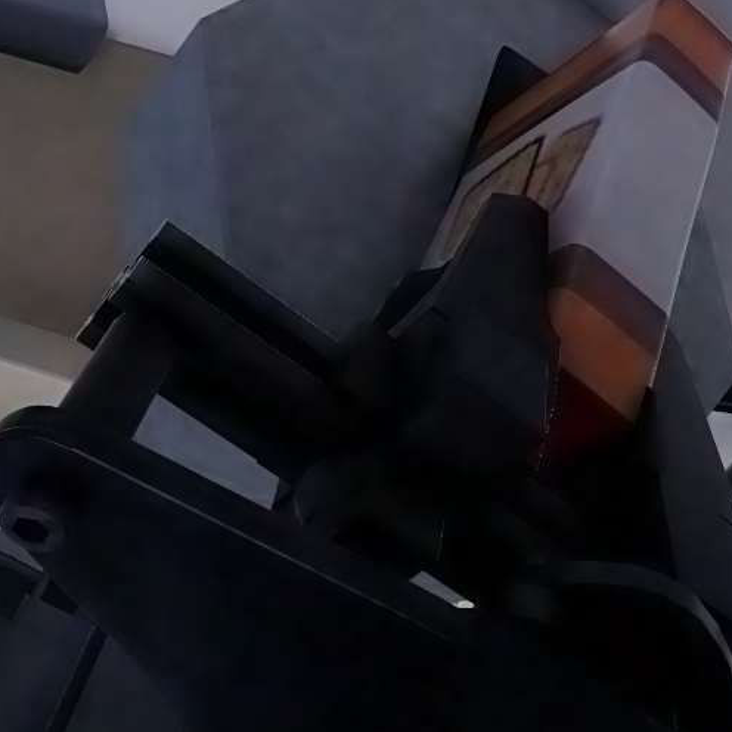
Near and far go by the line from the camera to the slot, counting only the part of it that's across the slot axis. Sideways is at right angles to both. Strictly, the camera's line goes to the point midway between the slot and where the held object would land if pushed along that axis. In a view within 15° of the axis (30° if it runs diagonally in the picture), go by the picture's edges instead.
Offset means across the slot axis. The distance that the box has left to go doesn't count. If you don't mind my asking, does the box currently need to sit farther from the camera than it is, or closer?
farther
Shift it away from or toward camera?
Away
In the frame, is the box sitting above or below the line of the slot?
Below
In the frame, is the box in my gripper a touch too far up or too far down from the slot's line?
down
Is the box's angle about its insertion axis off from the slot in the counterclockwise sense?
No.
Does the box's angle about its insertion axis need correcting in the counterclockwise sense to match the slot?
Yes.
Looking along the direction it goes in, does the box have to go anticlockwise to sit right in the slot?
Yes
